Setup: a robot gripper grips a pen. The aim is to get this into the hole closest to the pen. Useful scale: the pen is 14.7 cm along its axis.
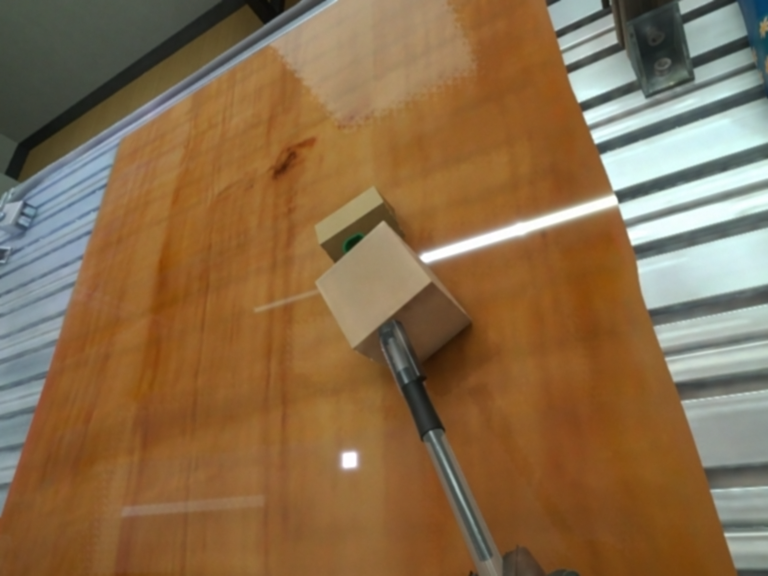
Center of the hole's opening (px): (355, 245)
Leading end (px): (388, 327)
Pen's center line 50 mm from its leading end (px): (421, 403)
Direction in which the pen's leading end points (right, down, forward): [-0.30, -0.63, 0.72]
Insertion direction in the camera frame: [-0.22, -0.50, 0.84]
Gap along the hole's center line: 101.6 mm
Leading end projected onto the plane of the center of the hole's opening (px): (356, 246)
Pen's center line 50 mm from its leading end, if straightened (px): (414, 391)
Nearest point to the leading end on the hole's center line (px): (388, 326)
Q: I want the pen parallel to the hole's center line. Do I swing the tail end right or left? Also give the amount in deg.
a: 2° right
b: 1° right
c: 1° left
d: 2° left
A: d
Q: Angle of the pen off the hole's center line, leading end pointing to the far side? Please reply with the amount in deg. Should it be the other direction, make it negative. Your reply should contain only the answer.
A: -11
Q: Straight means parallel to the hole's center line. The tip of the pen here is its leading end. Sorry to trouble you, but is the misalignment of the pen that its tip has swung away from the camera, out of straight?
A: No
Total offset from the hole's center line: 0.4 mm
